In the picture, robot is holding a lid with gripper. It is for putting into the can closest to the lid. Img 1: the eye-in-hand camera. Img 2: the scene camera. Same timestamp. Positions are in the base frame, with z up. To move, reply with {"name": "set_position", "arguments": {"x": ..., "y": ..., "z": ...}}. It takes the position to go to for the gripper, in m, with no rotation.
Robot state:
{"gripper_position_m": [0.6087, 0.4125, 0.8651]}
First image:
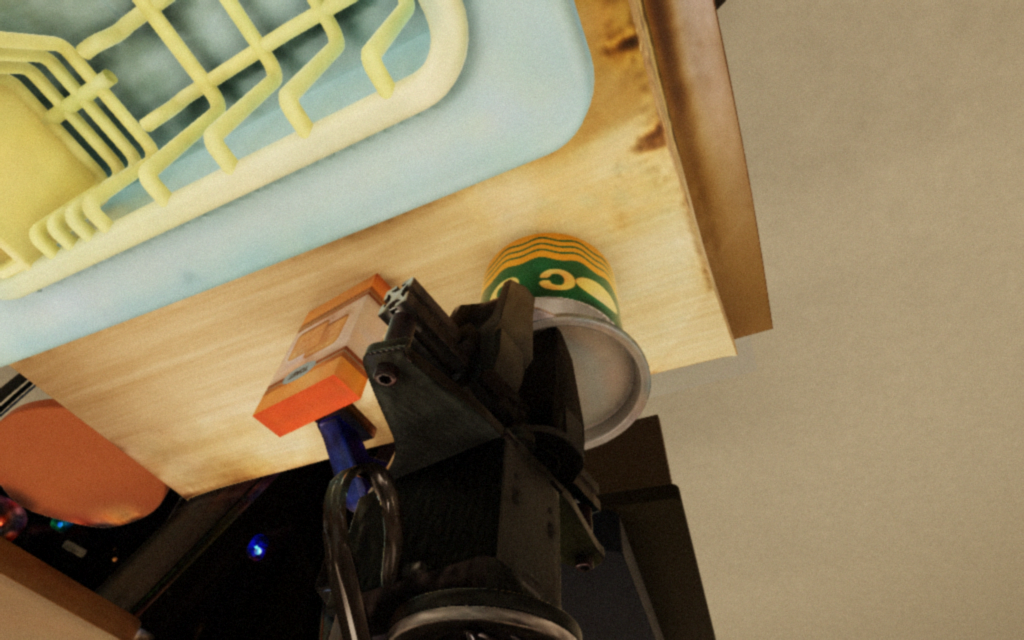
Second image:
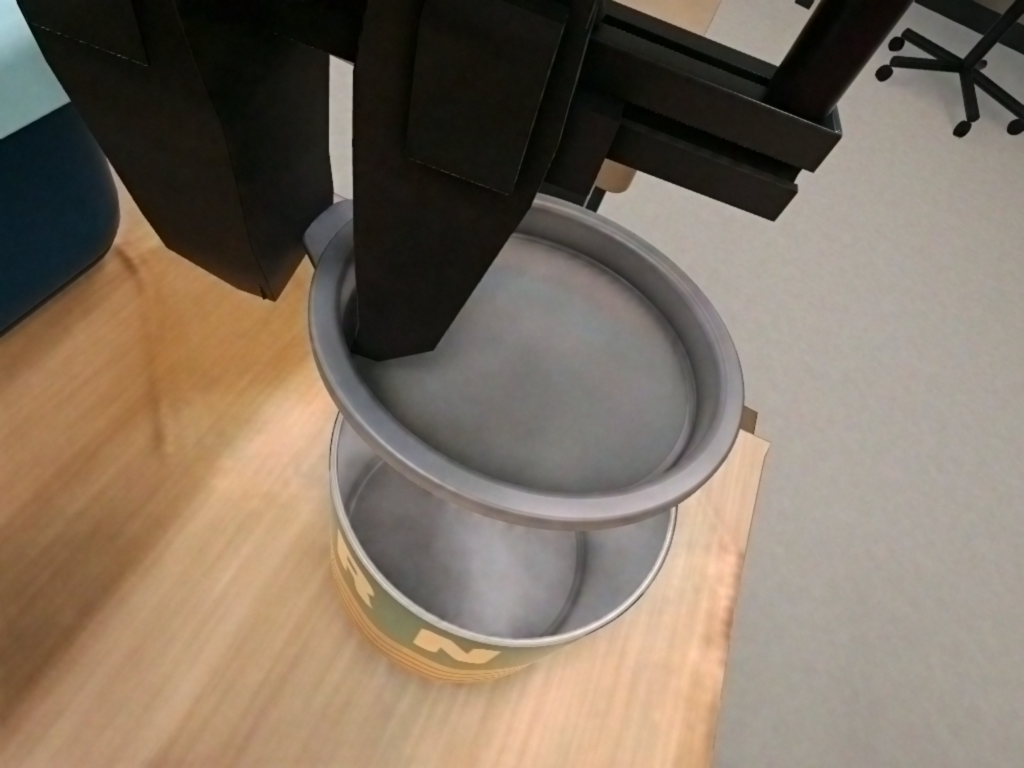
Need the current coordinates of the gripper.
[0.6087, 0.4125, 0.8651]
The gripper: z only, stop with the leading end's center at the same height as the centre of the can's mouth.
{"name": "set_position", "arguments": {"x": 0.6087, "y": 0.4125, "z": 0.8457}}
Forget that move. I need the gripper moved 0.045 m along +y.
{"name": "set_position", "arguments": {"x": 0.6087, "y": 0.4575, "z": 0.8651}}
